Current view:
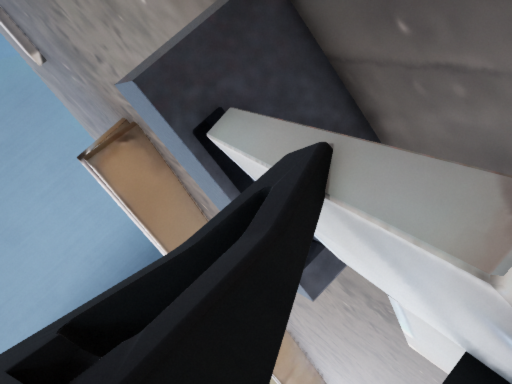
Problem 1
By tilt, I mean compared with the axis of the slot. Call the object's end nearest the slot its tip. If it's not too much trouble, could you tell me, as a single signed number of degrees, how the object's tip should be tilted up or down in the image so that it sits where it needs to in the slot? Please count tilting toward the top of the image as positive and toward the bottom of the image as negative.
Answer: -6°
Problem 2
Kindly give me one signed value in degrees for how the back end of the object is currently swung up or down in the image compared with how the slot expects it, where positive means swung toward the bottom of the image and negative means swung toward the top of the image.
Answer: +6°
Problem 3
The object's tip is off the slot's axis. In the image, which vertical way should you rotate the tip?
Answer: Down
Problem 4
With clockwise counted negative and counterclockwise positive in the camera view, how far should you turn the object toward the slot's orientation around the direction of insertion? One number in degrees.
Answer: -8°
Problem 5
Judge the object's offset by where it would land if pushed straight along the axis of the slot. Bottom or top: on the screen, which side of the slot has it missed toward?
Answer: top
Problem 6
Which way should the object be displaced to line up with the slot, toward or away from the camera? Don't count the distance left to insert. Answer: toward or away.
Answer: toward
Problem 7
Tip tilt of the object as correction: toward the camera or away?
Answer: As correction, the tip should be tilted 7° toward the camera.
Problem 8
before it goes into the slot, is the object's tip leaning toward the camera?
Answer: no
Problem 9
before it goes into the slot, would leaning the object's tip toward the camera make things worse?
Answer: no
